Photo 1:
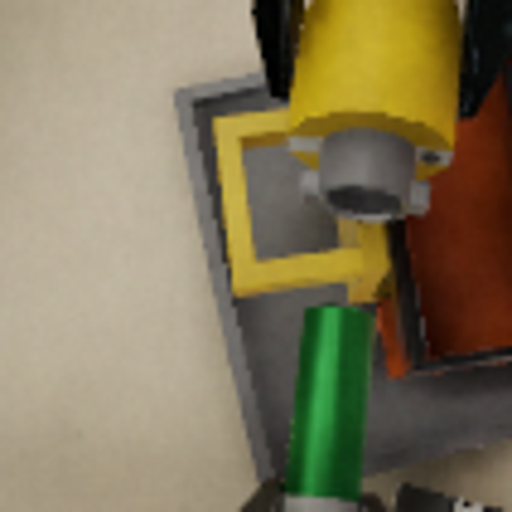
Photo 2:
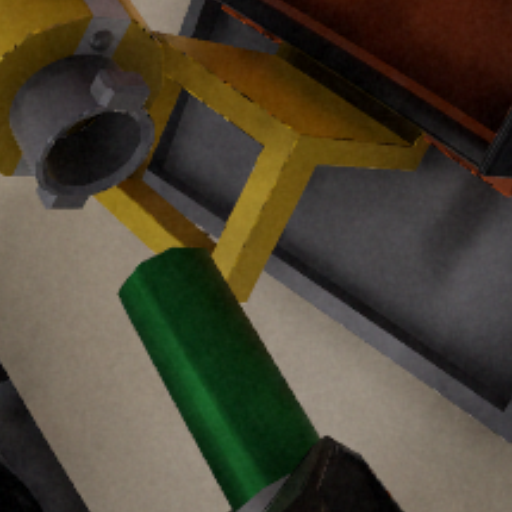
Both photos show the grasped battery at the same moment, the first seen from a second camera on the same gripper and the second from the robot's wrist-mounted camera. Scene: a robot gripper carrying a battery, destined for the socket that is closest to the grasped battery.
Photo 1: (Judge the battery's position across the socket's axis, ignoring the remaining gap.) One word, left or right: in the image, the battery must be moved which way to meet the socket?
right
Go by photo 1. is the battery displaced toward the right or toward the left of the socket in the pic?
toward the left
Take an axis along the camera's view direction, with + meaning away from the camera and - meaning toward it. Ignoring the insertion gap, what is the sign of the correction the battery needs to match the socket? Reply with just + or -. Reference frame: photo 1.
-
